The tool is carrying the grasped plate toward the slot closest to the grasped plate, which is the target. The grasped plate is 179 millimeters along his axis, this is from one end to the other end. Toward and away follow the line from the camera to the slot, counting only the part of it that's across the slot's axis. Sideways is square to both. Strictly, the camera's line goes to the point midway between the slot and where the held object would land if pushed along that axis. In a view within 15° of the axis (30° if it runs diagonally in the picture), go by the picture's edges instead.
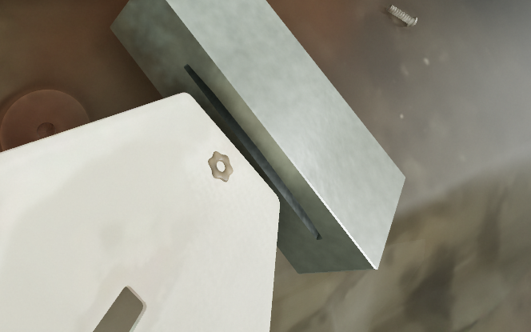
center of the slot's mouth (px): [253, 150]
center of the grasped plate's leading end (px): [231, 142]
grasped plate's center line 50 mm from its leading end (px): [120, 315]
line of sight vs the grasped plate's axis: 47°
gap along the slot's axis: 4.9 mm
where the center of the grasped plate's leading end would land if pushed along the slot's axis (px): [240, 132]
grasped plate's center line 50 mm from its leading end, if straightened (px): [94, 292]
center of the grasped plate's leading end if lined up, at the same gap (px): [245, 160]
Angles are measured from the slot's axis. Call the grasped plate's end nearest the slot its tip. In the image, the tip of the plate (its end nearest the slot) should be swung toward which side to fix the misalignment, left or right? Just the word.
right
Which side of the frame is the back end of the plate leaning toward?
Right
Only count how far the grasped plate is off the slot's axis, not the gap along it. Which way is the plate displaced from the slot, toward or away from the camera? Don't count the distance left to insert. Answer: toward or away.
toward
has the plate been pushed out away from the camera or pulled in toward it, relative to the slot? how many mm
pulled in toward the camera, 2.0 mm
